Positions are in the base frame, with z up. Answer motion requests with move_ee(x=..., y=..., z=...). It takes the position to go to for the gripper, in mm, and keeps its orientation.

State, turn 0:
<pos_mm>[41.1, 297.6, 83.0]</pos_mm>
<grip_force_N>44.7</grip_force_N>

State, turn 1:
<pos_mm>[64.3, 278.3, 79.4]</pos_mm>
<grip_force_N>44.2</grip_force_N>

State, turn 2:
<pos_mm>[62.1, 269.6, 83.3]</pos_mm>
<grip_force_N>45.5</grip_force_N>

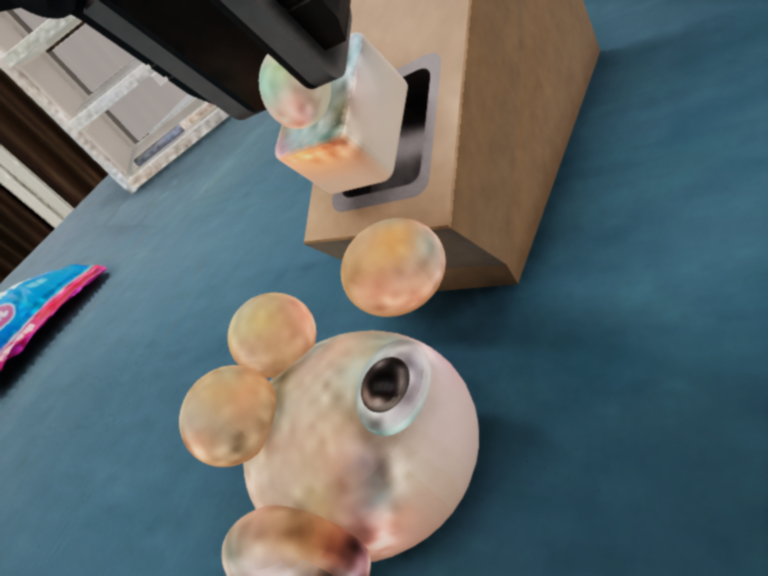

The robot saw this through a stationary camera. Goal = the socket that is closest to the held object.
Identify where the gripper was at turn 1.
[64.3, 278.3, 79.4]
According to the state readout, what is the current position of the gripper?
[62.1, 269.6, 83.3]
